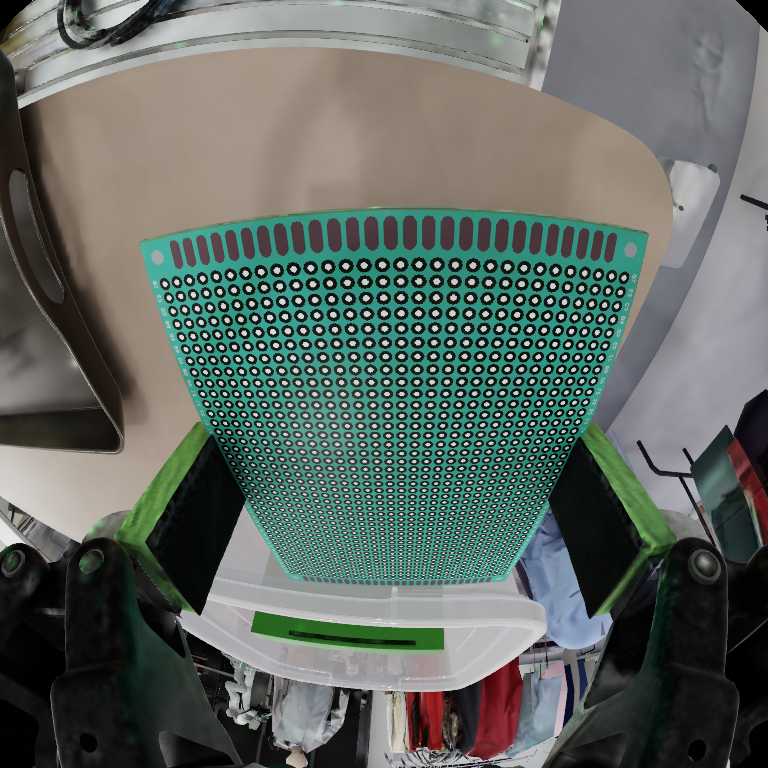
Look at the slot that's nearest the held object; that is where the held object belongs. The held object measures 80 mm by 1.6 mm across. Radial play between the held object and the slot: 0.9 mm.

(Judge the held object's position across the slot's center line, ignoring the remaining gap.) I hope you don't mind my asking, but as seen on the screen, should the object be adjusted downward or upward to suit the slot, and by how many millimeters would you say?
Upward, 3 mm
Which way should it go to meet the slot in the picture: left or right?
Left
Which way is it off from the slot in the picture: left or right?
Right
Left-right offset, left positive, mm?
-28 mm
